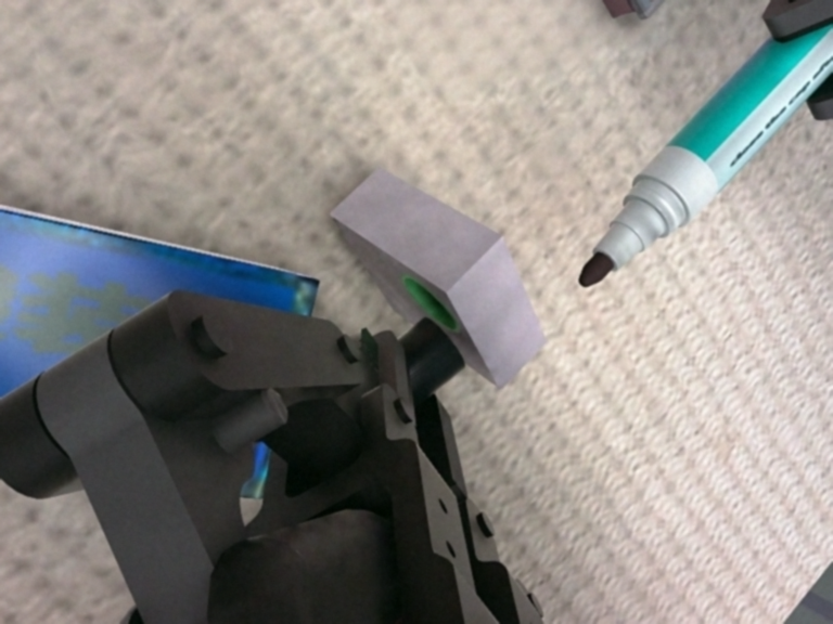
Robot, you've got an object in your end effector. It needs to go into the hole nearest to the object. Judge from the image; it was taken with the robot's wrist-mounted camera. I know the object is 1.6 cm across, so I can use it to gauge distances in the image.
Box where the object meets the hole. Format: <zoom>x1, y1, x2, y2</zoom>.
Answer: <zoom>370, 230, 530, 390</zoom>
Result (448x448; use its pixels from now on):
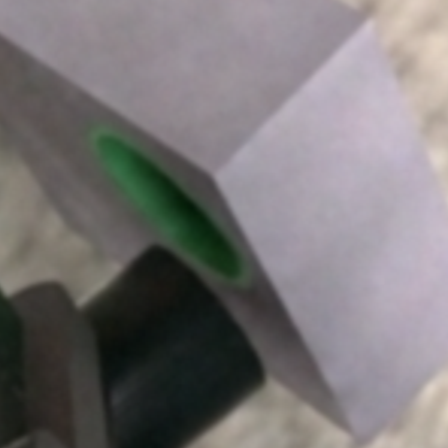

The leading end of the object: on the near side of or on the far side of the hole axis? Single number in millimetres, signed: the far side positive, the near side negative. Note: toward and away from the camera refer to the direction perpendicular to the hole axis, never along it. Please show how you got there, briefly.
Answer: Leading end at [210, 313], hole at [168, 207]
Gap along the axis ≈ 3.7 mm
Pushed straight in, it lands at [239, 284]
Its miss has a component of 4.8 px to the far side
Scale that way ≈ 2.42 px/mm
Offset = 4.8 / 2.42 = 2.0 mm
Answer: 2.0

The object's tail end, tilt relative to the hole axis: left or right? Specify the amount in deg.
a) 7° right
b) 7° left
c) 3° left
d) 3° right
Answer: b

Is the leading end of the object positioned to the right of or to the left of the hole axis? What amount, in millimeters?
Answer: right, 9.1 mm

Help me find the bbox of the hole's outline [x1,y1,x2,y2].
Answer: [97, 135, 240, 278]

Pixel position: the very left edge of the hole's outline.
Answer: [97, 137]

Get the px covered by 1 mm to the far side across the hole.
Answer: 2.5

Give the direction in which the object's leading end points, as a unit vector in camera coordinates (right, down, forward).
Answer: [0.77, -0.61, 0.18]

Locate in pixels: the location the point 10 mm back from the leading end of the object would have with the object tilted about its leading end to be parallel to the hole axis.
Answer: [131, 394]

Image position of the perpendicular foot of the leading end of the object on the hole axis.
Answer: [138, 236]
